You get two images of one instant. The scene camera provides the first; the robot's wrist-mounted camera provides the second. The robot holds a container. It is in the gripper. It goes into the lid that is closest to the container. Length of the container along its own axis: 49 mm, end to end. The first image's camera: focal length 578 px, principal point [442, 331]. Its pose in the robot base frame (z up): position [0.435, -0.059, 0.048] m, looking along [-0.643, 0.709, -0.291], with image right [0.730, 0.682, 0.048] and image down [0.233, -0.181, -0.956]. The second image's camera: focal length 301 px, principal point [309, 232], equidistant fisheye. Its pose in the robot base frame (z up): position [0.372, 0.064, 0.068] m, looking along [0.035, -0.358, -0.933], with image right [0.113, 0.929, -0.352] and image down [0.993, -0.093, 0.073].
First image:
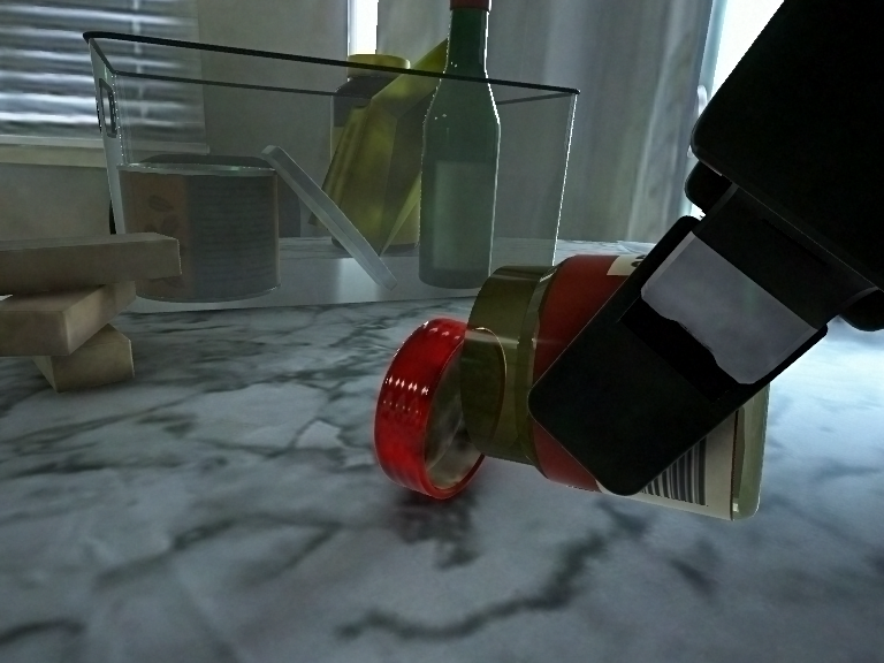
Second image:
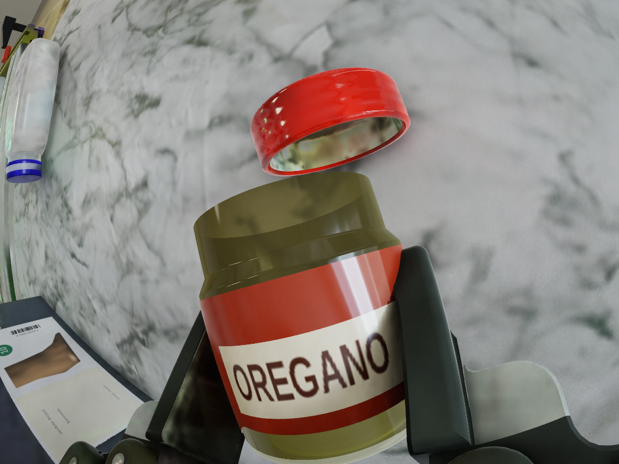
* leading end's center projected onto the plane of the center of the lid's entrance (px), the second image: [266, 152]
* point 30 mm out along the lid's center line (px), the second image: [370, 251]
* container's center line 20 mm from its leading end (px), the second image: [308, 298]

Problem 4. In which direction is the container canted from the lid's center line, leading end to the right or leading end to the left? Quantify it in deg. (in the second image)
0°
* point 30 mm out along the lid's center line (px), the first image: [584, 448]

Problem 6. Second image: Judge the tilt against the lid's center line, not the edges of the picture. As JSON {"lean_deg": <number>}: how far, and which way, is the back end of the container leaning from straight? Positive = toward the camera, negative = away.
{"lean_deg": 7}

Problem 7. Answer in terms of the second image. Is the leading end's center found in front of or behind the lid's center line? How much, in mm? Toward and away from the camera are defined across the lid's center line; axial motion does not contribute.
16.2 mm in front
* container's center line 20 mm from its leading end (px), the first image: [600, 371]
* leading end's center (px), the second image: [283, 210]
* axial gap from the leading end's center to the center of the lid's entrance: 14.2 mm
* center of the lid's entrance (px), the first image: [468, 413]
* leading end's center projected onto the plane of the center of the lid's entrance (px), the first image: [447, 347]
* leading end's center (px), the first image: [505, 361]
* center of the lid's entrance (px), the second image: [337, 149]

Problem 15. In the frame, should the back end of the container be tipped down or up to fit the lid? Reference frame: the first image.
down
